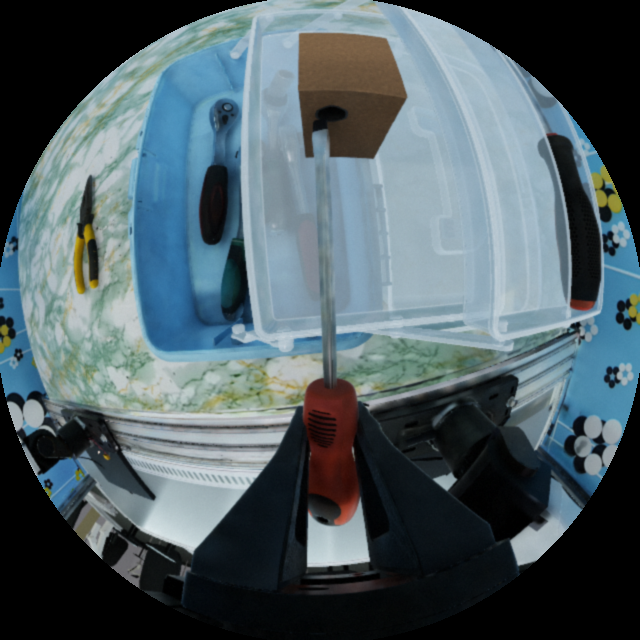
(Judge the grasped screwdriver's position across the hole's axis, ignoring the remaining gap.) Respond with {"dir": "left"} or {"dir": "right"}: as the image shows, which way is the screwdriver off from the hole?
{"dir": "left"}

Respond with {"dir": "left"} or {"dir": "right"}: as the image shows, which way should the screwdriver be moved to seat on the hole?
{"dir": "right"}

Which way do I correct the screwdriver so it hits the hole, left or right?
right

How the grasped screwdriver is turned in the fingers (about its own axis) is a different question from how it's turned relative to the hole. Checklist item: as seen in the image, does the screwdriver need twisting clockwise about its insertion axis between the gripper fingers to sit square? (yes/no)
Yes
